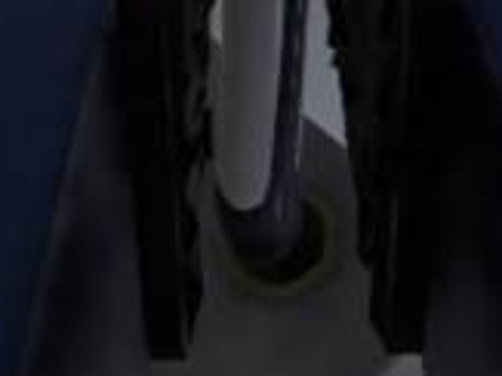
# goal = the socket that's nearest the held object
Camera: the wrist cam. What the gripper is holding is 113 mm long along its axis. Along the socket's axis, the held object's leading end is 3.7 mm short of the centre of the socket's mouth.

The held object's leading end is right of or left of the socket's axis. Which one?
left
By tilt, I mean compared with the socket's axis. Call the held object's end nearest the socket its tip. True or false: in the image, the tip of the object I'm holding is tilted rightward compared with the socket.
False
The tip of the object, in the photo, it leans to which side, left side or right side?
left
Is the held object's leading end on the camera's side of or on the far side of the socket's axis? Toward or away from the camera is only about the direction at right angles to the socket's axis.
camera's side
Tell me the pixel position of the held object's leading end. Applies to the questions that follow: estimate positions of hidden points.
(258, 239)
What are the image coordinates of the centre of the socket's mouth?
(278, 238)
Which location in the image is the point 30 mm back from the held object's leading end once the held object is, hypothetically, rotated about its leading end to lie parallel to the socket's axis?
(186, 53)
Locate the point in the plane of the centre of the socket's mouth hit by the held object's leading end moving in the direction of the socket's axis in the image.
(265, 258)
